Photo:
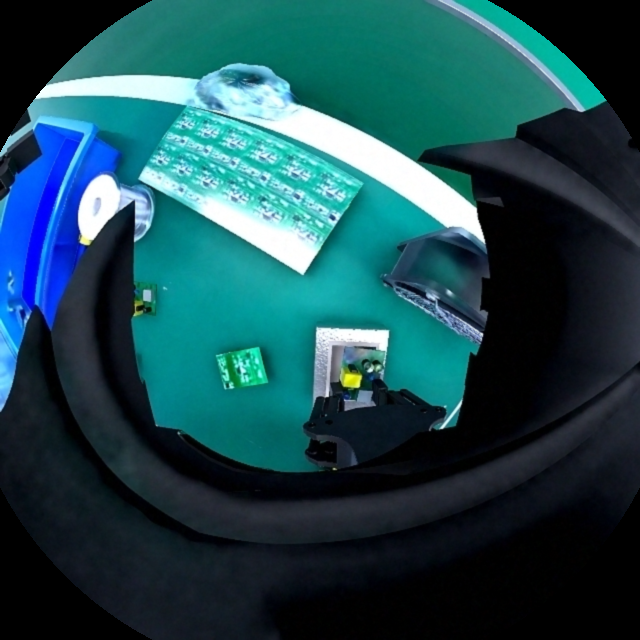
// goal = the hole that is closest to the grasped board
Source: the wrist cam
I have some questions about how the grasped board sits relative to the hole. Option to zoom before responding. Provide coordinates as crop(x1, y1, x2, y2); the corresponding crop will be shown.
crop(320, 320, 420, 420)
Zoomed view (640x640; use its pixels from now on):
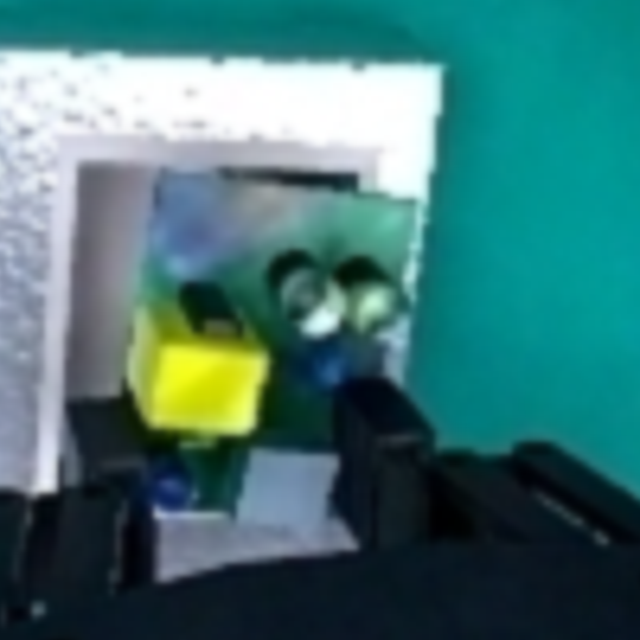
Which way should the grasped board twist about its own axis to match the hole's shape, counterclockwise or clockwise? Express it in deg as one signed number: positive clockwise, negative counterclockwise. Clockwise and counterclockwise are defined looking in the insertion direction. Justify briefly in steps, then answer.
Across its leading end, its midline runs from (127, 341) to (382, 364)
Matched to the hole, that would run from (126, 354) to (384, 351)
So it's rolled about 6° clockwise
Final answer: -6
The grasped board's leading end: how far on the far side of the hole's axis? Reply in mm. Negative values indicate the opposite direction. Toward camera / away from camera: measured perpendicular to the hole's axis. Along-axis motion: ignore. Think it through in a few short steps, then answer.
Leading end at (257, 353), hole at (204, 337)
Gap along the axis ≈ 14.3 mm
Pushed straight in, it lands at (243, 312)
Its miss has a component of 12.0 px toward the camera
Scale that way ≈ 6.32 px/mm
Offset = 12.0 / 6.32 = 1.9 mm
Final answer: -1.9
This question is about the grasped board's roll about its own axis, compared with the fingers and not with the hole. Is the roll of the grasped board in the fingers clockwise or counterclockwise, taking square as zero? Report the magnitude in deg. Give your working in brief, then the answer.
Across its leading end, its midline runs from (127, 341) to (382, 364)
Square in the fingers, that would run from (125, 363) to (385, 342)
So it's rolled about 10° clockwise
Final answer: 10° clockwise
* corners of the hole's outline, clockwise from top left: (77, 160), (359, 171), (318, 496), (55, 490)
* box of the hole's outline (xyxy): [55, 160, 359, 496]
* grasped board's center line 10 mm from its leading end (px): (275, 382)
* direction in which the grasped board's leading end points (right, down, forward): [-0.08, -0.16, 0.98]
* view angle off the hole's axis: 25°
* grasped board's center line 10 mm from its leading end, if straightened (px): (268, 385)
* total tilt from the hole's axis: 6°
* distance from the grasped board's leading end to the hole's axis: 6.7 mm
